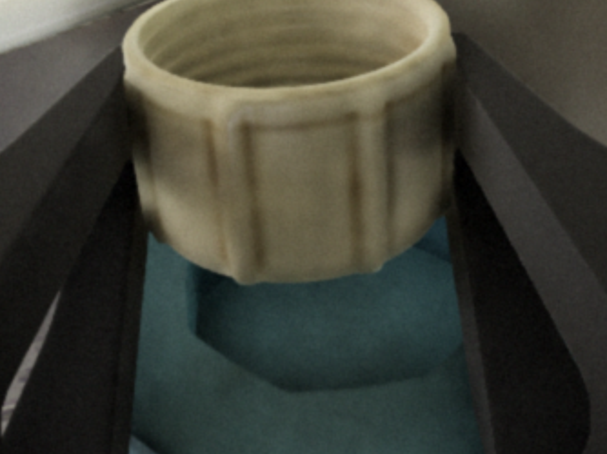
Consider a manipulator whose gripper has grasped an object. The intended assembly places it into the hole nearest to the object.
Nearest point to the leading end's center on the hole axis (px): (335, 199)
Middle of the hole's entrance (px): (338, 273)
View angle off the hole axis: 46°
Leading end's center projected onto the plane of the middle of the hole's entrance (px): (303, 279)
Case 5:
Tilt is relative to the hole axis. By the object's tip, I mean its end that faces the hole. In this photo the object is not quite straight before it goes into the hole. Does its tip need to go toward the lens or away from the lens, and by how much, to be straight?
Away from the lens, 7°
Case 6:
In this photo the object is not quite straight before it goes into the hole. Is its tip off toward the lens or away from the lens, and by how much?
Toward the lens, 7°
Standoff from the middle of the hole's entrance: 13 mm
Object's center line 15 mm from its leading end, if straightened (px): (291, 107)
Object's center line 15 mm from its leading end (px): (290, 100)
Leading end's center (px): (298, 205)
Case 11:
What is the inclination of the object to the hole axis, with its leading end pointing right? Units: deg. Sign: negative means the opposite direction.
0
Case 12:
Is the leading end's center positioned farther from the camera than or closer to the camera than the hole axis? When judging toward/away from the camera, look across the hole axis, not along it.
Closer
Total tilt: 7°
